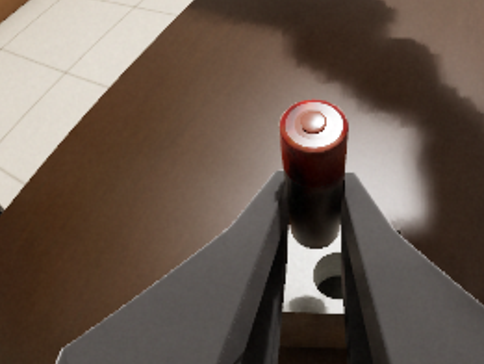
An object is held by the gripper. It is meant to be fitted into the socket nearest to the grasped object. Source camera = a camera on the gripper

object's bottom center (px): [315, 228]
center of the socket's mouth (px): [339, 275]
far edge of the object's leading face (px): [315, 206]
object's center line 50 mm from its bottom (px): [313, 121]
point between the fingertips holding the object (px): [314, 189]
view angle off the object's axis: 25 degrees
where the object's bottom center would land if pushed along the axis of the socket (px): [316, 267]
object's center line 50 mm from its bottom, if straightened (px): [310, 107]
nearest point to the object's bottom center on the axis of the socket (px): [342, 237]
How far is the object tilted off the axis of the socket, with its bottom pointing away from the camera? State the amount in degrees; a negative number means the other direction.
4
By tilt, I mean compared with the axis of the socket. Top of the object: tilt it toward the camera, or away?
Away
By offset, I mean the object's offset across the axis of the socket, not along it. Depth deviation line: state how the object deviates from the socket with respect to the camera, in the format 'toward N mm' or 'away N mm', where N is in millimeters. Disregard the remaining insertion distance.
away 3 mm
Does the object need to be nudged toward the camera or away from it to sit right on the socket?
Toward it
